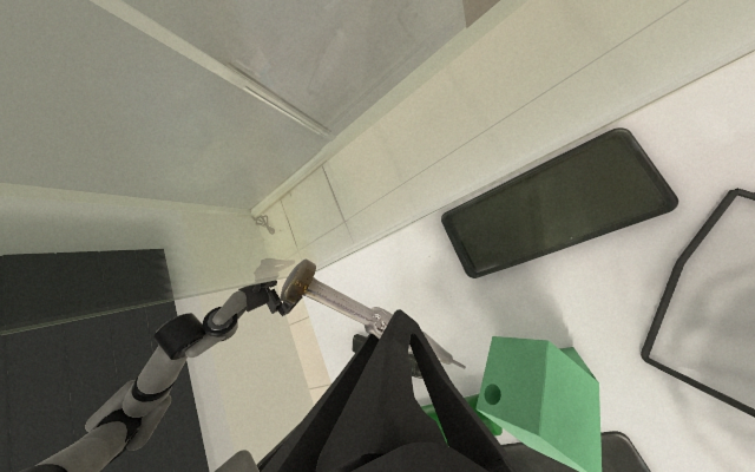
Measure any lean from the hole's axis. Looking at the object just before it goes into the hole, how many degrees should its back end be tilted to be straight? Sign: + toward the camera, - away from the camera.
-16°
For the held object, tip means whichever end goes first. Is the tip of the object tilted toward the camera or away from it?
away
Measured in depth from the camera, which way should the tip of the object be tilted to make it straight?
Toward the camera
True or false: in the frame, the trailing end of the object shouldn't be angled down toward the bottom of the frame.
True
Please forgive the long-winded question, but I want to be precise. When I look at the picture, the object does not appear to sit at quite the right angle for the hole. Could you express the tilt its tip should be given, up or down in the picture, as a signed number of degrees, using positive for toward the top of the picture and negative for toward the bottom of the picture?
-6°
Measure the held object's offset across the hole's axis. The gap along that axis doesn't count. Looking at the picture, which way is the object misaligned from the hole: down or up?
Up
